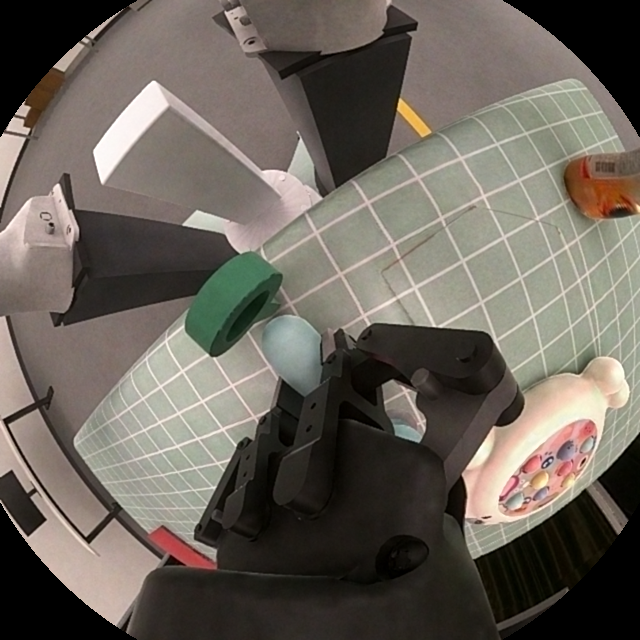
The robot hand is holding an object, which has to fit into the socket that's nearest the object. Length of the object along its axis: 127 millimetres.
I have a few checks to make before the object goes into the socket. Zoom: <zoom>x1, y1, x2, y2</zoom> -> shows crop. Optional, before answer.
<zoom>180, 210, 360, 390</zoom>
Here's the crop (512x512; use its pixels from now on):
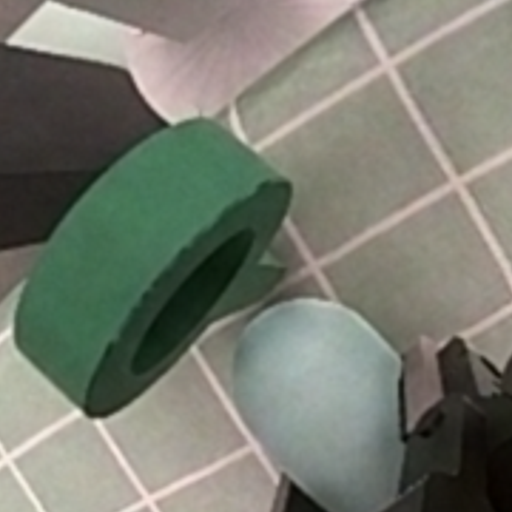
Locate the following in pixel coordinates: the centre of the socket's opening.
x=193, y=303
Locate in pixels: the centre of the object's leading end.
x=256, y=319
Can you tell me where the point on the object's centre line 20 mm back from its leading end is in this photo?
x=322, y=394
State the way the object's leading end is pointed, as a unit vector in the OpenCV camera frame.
[-0.67, -0.74, 0.09]
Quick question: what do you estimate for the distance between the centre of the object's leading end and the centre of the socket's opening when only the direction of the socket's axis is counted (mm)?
11
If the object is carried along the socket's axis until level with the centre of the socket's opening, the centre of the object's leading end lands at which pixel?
x=215, y=284
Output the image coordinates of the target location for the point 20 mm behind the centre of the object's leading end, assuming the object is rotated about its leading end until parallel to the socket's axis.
x=333, y=383
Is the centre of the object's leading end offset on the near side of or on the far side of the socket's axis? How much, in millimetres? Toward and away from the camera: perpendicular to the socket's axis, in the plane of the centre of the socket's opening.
Can't tell exactly from this view: probably between 6 mm to the near side and 6 mm to the far side. A closer look or another angle would help.
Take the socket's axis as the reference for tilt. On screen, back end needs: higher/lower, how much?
Higher, 9°
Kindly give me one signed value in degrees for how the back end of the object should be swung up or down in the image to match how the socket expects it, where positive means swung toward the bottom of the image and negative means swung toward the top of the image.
-9°
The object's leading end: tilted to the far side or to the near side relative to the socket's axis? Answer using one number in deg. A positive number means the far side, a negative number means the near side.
4
